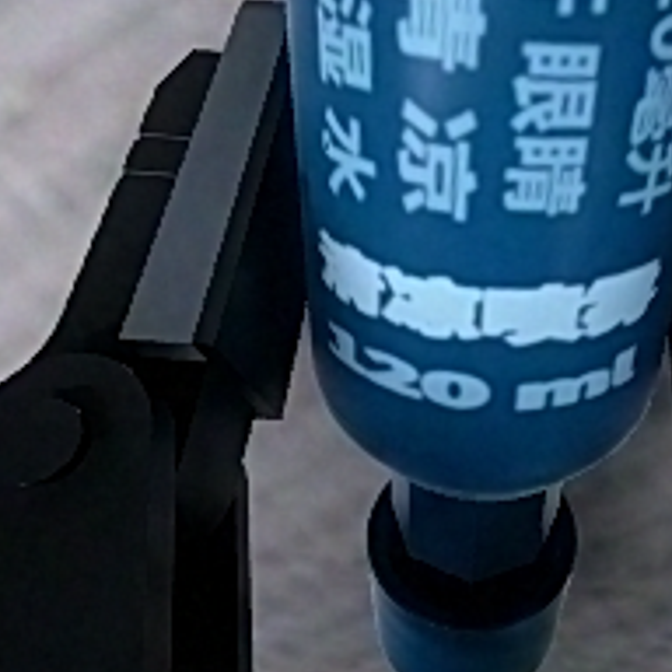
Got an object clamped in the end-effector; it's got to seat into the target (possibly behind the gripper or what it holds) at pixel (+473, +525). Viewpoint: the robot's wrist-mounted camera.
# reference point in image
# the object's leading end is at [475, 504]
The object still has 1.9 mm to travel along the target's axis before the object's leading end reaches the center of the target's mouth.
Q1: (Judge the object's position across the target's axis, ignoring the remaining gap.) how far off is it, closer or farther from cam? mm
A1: farther, 1.7 mm
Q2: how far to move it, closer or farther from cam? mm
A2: closer, 1.7 mm
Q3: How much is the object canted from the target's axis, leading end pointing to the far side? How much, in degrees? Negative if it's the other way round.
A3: 0.4
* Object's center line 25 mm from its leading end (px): [486, 358]
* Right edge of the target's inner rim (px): [562, 530]
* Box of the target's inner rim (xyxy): [384, 455, 561, 611]
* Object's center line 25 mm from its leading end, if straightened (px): [486, 357]
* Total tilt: 0.4 degrees
